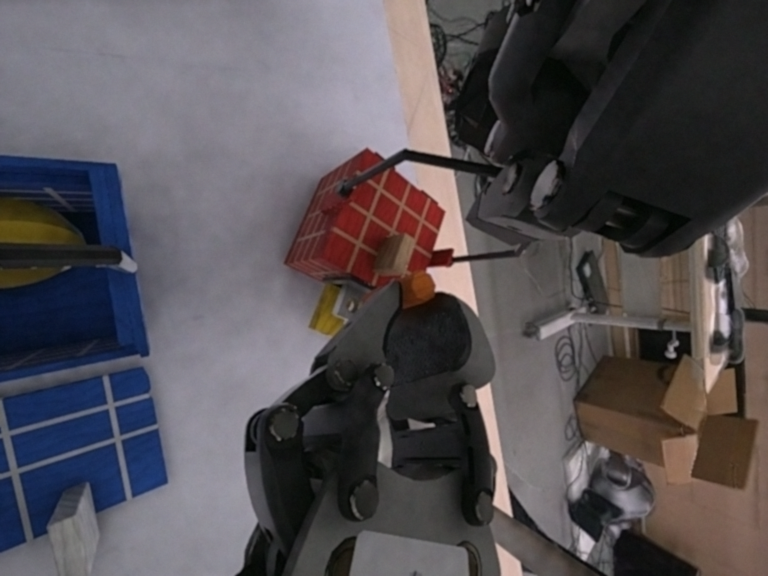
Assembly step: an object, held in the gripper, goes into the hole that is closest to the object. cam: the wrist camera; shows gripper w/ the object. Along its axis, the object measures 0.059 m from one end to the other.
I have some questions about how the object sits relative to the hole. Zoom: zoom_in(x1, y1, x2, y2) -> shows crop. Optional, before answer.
zoom_in(310, 260, 410, 360)
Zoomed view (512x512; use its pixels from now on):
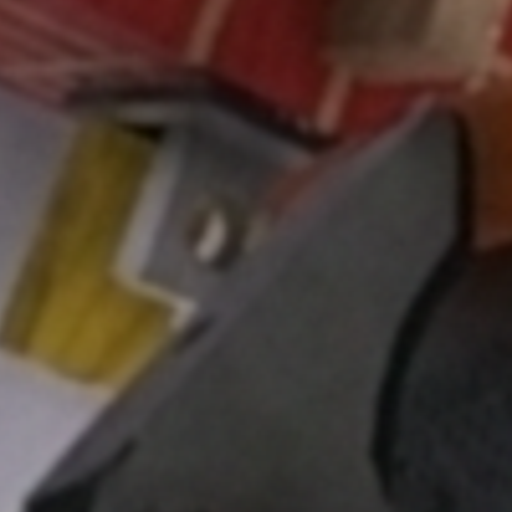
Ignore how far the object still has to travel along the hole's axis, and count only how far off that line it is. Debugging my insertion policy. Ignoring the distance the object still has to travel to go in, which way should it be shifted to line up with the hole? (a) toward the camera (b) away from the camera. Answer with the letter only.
b
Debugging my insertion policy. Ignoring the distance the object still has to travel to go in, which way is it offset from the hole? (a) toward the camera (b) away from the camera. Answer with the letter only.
a
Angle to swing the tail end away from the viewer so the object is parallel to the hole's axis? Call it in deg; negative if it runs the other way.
5
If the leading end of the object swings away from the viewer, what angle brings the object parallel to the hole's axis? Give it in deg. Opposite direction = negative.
-5
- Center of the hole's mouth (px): (220, 234)
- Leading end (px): (257, 247)
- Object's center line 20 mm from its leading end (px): (347, 214)
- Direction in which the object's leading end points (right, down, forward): [-0.52, 0.22, 0.83]
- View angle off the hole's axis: 30°
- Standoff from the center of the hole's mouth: 11.2 mm
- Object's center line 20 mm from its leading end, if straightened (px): (359, 259)
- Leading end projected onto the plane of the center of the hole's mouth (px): (208, 241)
